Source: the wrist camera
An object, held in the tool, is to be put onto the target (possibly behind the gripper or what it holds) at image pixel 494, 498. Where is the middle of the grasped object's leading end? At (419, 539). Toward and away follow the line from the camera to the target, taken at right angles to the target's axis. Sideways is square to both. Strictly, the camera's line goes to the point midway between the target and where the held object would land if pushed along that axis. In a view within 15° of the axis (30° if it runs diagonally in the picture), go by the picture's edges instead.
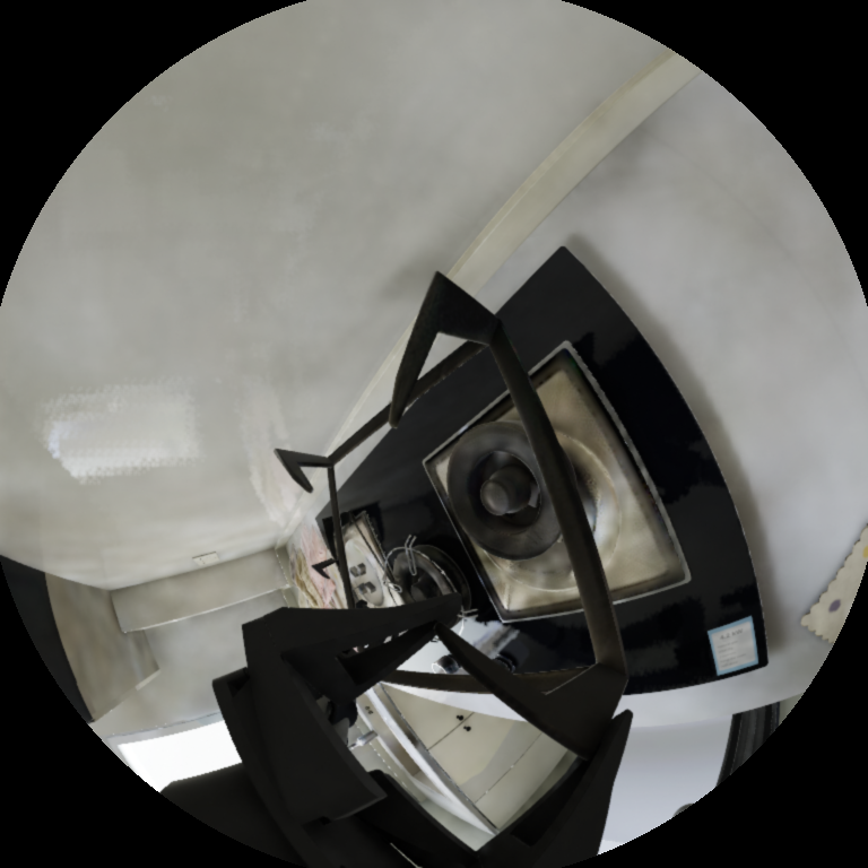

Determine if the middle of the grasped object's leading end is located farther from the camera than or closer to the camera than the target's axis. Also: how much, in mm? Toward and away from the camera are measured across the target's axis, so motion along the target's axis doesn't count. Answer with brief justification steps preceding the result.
Leading end at (419, 539), target at (494, 498)
Gap along the axis ≈ 80.8 mm
Pushed straight on, it lands at (490, 503)
Its miss has a component of 5.7 px farther from the camera
Scale that way ≈ 0.89 px/mm
Offset = 5.7 / 0.89 = 6.4 mm
So: 6.4 mm farther
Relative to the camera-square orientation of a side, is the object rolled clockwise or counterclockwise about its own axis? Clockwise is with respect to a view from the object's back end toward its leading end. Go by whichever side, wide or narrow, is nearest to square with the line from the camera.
Counterclockwise
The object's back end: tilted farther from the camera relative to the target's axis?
No
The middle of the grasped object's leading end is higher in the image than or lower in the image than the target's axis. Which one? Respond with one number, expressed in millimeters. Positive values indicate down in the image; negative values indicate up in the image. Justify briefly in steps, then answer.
Leading end at (419, 539), target at (494, 498)
Gap along the axis ≈ 80.8 mm
Pushed straight on, it lands at (490, 503)
Its miss has a component of 3.3 px down in the image
Scale that way ≈ 1.17 px/mm
Offset = 3.3 / 1.17 = 2.8 mm
So: 2.8
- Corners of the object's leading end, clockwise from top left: (326, 458), (499, 316), (630, 681), (365, 677)
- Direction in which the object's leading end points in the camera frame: [0.68, 0.18, 0.71]
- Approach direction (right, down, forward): [0.72, -0.15, 0.68]
